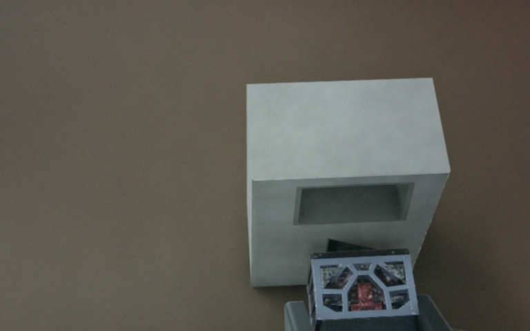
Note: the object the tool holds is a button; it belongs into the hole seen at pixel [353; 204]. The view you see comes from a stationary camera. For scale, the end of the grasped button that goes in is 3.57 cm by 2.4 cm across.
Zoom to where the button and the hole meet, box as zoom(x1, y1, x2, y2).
zoom(250, 81, 500, 331)
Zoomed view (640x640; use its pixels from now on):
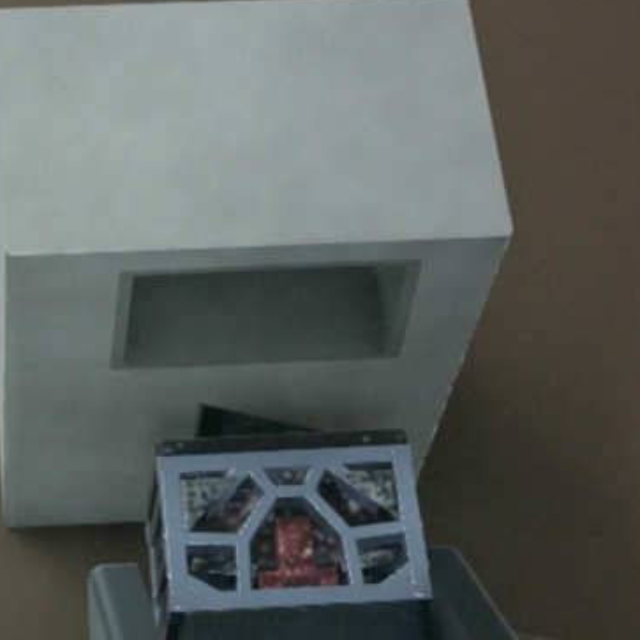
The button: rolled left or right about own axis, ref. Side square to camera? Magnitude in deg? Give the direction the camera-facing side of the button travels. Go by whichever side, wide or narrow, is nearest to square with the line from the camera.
Right, 9.7°
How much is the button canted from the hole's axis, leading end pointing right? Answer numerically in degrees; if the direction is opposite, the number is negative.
-0.6
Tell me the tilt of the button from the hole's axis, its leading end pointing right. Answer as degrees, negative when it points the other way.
-0.6
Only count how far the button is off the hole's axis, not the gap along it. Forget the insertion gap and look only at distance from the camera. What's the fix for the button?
Move it toward the camera.
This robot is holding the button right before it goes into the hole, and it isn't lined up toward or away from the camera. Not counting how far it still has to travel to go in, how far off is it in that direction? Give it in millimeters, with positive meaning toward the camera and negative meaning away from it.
-23 mm
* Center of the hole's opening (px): (264, 316)
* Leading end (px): (274, 466)
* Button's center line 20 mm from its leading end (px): (291, 601)
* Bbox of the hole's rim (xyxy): [123, 263, 415, 365]
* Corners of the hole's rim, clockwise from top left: (132, 274), (415, 263), (386, 354), (123, 365)
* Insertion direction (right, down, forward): [-0.06, -0.85, 0.52]
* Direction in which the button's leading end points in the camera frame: [-0.06, -0.84, 0.53]
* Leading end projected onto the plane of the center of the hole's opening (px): (265, 393)
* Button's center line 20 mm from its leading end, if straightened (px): (290, 601)
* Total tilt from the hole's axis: 0.9°
